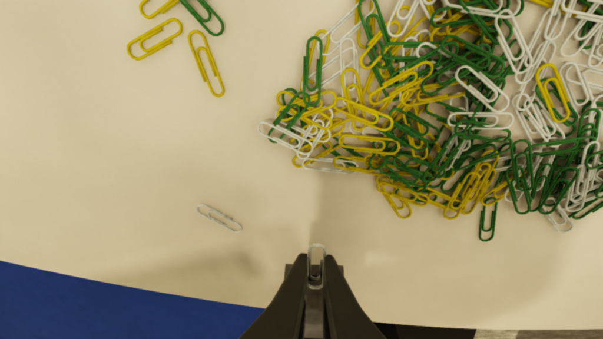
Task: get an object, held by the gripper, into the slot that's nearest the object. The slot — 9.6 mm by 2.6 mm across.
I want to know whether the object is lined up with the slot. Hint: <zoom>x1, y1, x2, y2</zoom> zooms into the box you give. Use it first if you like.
<zoom>260, 230, 360, 330</zoom>
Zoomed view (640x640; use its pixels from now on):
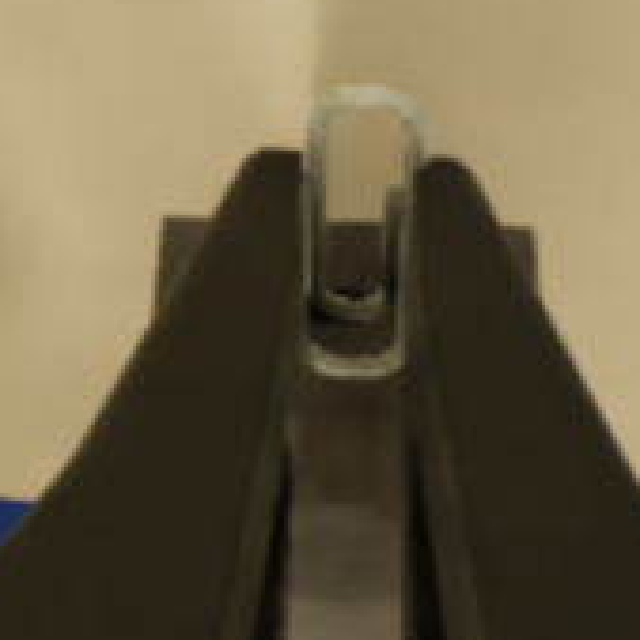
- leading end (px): x=350, y=374
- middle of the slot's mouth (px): x=297, y=304
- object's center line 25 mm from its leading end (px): x=357, y=135
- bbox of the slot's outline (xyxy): [229, 284, 366, 323]
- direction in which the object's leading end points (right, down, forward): [0.01, 0.81, 0.59]
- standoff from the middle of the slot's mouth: 3.3 mm
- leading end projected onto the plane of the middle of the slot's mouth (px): x=350, y=396

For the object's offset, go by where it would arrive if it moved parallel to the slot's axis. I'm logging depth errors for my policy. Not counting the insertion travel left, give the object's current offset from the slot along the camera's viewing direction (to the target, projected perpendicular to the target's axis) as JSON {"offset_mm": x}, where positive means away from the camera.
{"offset_mm": -6.4}

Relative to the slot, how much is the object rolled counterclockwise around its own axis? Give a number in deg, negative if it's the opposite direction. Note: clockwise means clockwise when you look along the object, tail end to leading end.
-2

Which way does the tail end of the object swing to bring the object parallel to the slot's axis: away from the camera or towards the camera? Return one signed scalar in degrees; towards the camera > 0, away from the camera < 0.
6

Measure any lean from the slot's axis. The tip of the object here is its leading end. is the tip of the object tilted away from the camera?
no
